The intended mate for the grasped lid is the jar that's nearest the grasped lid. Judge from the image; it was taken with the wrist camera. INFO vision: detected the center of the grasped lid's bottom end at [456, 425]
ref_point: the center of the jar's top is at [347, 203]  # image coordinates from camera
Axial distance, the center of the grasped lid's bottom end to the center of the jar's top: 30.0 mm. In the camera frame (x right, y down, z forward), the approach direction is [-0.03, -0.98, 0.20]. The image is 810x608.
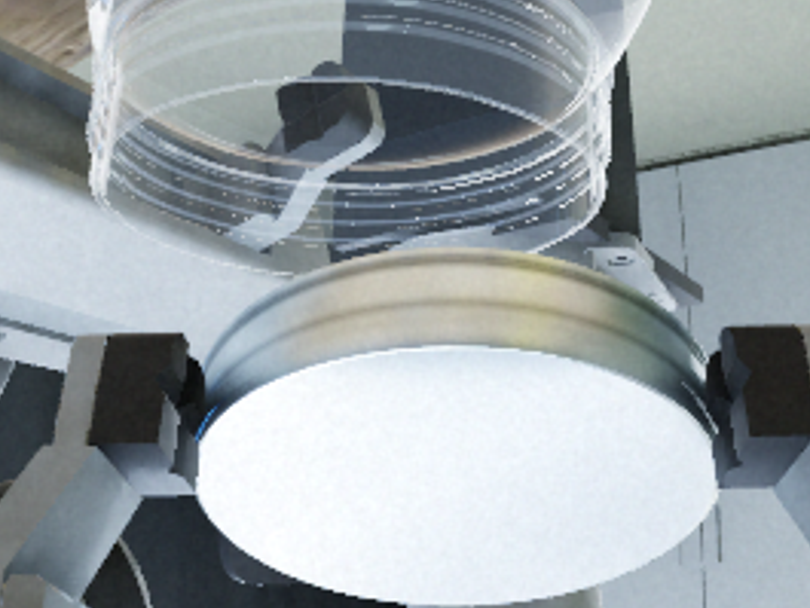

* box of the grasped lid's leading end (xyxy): [198, 244, 714, 539]
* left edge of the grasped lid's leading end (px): [201, 417]
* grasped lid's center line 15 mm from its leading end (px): [456, 507]
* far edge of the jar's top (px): [358, 279]
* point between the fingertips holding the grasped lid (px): [452, 340]
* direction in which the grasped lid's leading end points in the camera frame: [-0.04, -0.80, 0.60]
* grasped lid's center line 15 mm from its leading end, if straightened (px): [457, 518]

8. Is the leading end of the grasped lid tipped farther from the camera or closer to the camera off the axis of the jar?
farther

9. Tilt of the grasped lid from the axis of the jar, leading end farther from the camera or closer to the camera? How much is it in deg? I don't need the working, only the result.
farther, 25 deg

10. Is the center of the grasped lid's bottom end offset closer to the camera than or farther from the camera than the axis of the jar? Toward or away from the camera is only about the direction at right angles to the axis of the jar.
farther

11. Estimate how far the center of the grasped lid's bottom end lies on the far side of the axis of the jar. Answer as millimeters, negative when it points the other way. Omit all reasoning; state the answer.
21.0

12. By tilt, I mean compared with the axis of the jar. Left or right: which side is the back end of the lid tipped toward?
Left

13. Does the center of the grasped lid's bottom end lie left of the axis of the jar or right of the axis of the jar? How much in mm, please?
right, 16.9 mm
